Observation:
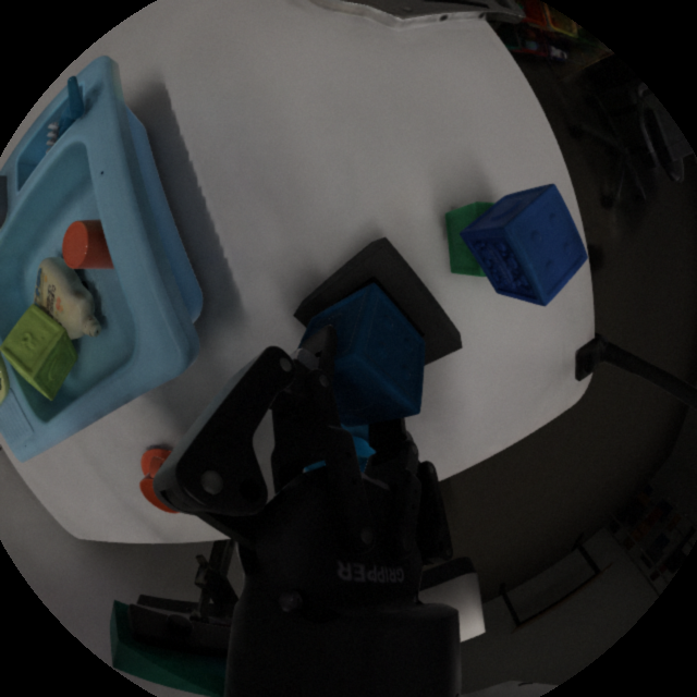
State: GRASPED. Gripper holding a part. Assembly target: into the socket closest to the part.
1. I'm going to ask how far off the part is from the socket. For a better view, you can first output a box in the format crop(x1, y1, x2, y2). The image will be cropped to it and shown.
crop(250, 180, 520, 450)
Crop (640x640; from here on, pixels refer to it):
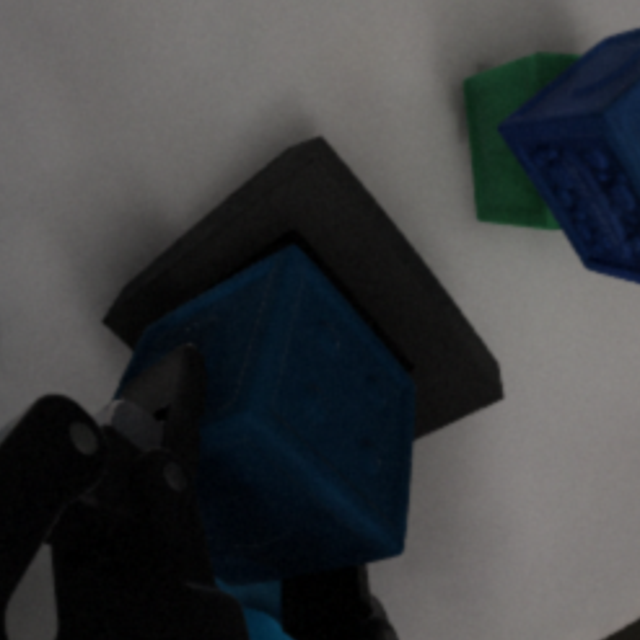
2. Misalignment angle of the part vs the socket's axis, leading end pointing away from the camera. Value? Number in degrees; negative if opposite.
-8
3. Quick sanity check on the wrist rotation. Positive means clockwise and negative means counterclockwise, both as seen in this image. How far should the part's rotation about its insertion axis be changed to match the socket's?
-3°
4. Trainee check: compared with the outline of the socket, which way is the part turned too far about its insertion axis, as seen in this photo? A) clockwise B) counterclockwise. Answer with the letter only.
A
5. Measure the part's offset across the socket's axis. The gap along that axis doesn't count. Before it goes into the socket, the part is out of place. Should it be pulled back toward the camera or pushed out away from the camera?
Pushed out
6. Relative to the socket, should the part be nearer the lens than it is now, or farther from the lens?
Farther
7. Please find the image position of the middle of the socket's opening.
[283, 347]
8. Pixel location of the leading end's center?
[279, 353]
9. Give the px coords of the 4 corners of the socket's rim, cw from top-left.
[153, 327], [293, 225], [416, 369], [274, 441]
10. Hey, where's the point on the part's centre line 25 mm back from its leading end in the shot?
[261, 423]
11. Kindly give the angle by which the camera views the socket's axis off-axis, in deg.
37
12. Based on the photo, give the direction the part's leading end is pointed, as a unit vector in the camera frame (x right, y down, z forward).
[0.22, -0.74, 0.63]
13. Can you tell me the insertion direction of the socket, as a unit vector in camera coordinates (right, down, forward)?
[0.21, -0.65, 0.73]
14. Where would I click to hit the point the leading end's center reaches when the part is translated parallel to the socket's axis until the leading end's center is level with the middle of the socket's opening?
[286, 327]
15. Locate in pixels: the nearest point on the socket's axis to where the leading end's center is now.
[276, 373]
